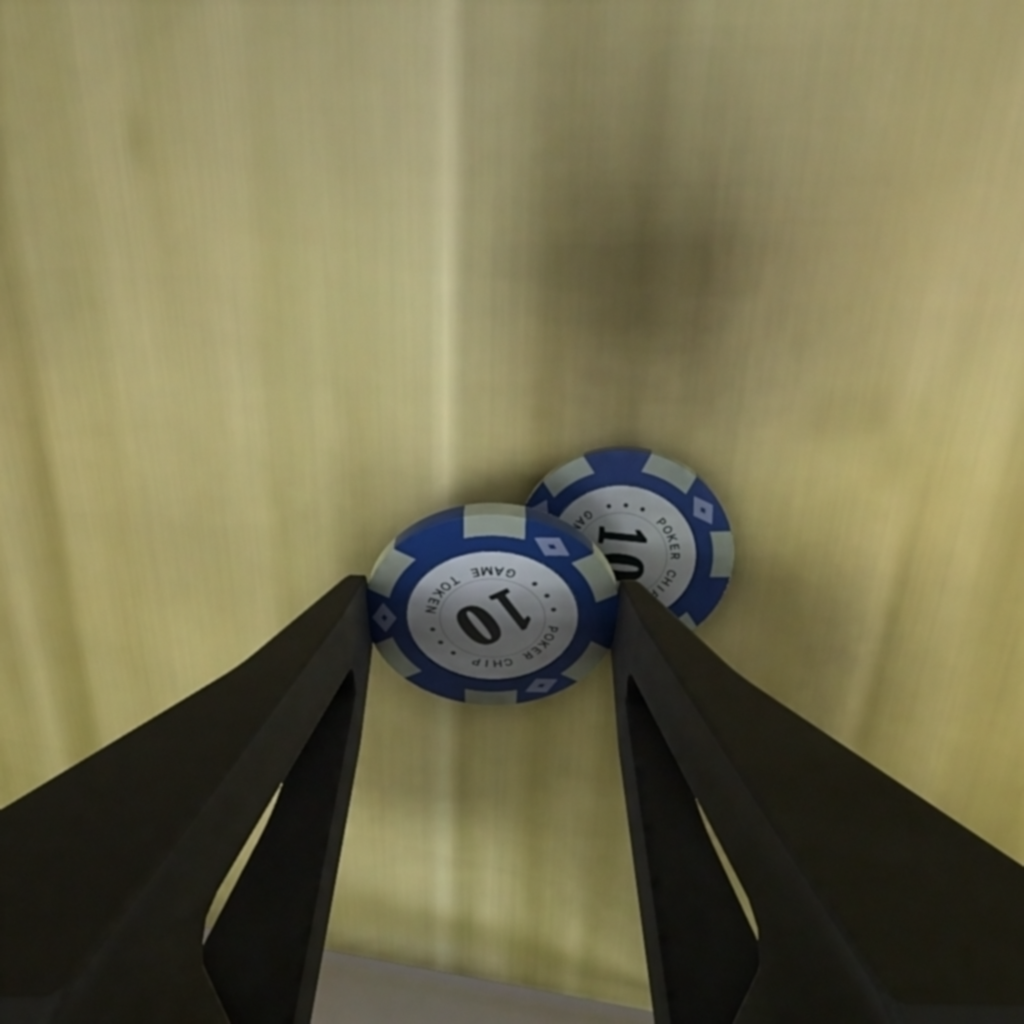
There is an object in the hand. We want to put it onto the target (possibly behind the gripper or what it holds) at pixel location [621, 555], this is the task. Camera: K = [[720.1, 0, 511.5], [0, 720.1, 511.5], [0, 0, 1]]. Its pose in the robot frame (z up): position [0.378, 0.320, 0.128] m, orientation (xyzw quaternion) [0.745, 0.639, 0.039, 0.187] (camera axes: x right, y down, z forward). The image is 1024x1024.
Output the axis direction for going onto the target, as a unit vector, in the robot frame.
[0.00, 0.00, -1.00]
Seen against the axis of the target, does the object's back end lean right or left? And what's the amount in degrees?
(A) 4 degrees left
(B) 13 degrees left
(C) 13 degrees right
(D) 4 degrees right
C
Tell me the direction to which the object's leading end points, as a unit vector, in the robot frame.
[-0.28, -0.13, -0.95]
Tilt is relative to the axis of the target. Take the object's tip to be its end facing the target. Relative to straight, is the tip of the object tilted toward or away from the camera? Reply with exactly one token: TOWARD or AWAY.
TOWARD
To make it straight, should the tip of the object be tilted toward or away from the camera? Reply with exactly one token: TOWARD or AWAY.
AWAY
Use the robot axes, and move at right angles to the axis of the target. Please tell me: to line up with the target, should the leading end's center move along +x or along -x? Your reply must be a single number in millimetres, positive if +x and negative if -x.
3
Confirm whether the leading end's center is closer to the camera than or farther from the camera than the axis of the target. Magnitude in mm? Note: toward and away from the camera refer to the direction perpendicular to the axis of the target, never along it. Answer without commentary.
5 mm farther
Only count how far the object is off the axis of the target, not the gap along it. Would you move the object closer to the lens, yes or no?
Yes
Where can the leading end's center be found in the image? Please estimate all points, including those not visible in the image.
(492, 606)
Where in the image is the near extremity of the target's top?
(653, 453)
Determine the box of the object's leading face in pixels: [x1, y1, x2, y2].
[367, 502, 617, 691]
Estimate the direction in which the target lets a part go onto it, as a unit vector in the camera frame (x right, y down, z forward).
[0.18, -0.33, 0.93]
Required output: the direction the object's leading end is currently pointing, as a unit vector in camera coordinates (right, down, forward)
[0.00, -0.56, 0.83]
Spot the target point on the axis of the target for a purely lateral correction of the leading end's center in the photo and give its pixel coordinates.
(615, 610)
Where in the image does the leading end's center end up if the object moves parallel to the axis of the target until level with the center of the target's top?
(517, 553)
